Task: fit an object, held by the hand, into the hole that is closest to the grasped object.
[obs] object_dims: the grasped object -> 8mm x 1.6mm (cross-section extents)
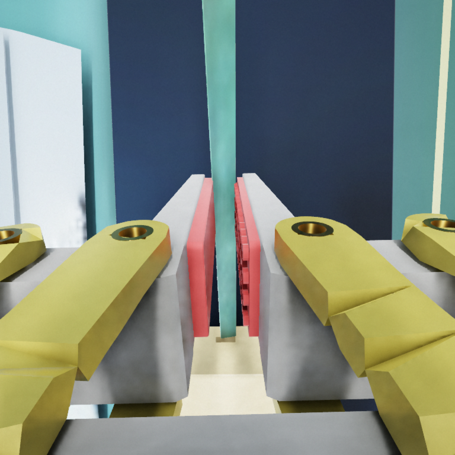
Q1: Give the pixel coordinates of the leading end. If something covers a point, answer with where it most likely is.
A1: (228, 336)
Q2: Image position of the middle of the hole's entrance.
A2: (225, 339)
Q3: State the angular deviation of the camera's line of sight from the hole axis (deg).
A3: 48°
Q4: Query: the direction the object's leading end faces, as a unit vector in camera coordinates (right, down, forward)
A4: [0.02, 0.80, 0.60]
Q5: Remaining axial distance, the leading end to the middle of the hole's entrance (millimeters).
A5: 2.8 mm
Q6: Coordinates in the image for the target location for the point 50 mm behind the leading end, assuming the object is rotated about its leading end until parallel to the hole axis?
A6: (225, 249)
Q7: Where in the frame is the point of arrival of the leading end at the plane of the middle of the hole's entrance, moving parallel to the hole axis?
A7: (228, 340)
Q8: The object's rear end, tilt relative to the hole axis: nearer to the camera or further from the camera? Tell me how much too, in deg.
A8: nearer, 15°
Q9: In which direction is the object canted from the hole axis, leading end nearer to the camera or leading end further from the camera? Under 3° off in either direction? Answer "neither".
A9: further
